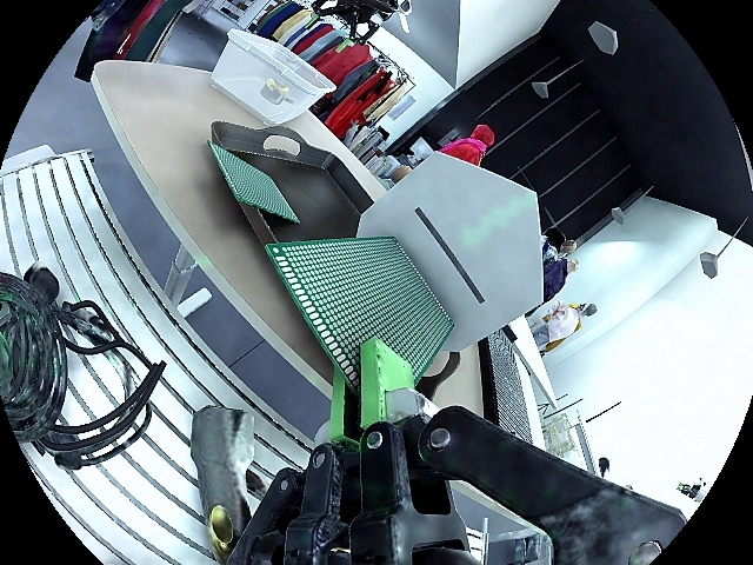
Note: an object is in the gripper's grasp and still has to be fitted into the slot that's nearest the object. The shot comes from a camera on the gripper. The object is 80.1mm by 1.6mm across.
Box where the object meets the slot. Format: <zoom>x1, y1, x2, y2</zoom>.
<zoom>250, 180, 540, 470</zoom>
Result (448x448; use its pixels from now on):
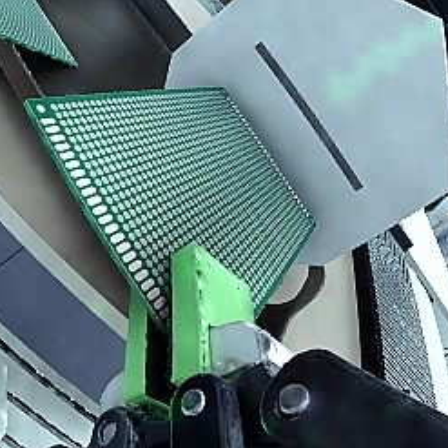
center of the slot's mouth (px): [310, 116]
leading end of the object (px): [269, 155]
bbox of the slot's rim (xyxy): [254, 41, 363, 191]
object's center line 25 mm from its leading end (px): [251, 165]
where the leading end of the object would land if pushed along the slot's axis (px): [271, 154]

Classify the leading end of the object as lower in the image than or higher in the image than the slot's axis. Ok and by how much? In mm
19.6 mm lower

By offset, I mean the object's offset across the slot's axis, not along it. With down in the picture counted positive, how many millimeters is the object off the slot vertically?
19.6 mm

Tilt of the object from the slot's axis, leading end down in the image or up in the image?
down
